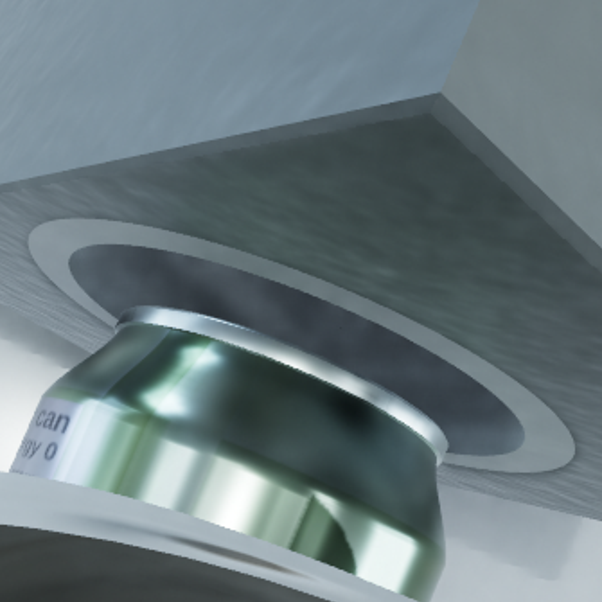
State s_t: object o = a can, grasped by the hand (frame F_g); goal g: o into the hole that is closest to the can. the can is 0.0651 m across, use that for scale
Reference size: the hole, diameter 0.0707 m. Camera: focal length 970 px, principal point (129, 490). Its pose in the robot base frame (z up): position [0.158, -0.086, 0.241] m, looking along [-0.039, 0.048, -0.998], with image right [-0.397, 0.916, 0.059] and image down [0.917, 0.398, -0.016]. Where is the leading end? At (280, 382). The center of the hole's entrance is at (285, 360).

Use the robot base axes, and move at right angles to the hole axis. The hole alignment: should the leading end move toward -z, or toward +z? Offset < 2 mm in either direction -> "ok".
+z

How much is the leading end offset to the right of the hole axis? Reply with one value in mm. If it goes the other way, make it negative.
1

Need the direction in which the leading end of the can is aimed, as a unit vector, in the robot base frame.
[-1.00, 0.00, 0.00]

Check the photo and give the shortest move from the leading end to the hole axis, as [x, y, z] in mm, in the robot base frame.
[0.0, -1.2, 4.3]

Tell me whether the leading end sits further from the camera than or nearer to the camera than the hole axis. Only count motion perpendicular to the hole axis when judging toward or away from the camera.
Further

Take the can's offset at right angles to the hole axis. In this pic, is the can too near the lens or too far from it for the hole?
Too far

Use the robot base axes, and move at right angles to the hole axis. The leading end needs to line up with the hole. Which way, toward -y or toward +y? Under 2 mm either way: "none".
none
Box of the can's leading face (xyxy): [121, 303, 448, 452]
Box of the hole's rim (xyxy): [68, 244, 525, 455]
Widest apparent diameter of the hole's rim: 488 px
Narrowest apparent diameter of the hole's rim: 113 px
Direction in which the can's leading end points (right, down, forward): [0.40, -0.92, 0.04]
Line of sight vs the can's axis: 79°
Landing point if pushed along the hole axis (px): (286, 367)
